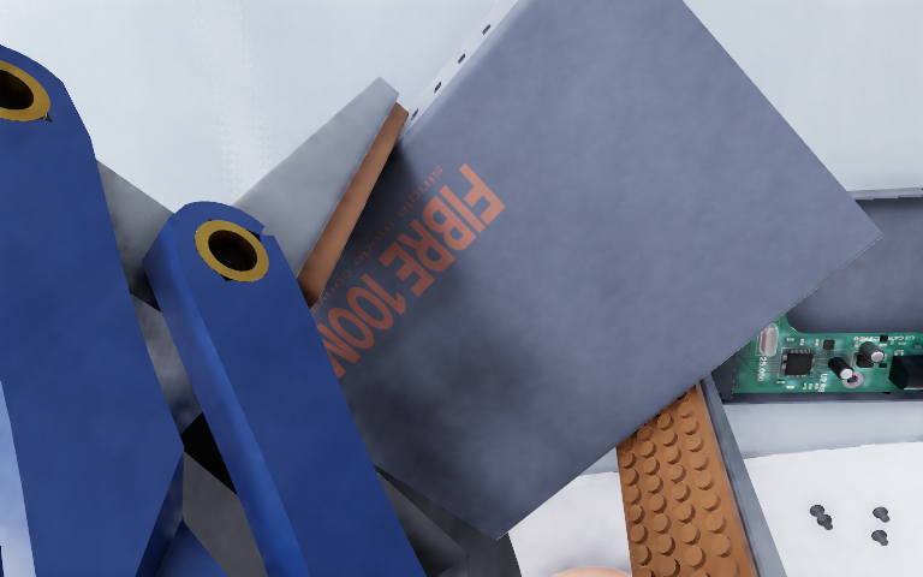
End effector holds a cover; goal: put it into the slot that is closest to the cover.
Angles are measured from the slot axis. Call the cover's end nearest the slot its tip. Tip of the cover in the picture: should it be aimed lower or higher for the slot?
higher

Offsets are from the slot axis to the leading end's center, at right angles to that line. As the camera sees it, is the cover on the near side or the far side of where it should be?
the far side

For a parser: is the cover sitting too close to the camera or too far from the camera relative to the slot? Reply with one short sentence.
It is too far from the camera.

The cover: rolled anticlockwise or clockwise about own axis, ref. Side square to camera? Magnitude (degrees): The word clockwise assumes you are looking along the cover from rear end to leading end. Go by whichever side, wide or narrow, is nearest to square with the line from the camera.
Anticlockwise, 23°

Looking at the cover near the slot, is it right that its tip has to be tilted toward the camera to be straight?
Yes

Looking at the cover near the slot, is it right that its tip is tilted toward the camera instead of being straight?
No

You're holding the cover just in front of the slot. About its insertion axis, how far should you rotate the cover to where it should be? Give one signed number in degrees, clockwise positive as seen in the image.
+8°

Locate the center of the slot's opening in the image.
(336, 499)

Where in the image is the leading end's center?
(375, 418)

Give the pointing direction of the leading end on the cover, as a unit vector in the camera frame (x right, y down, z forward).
[-0.67, 0.67, 0.32]

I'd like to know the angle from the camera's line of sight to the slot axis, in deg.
52°

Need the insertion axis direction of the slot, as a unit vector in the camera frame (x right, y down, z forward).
[-0.73, 0.61, 0.31]

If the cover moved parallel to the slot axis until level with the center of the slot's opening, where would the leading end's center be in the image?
(345, 442)

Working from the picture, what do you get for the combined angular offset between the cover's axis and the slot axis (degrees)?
5°
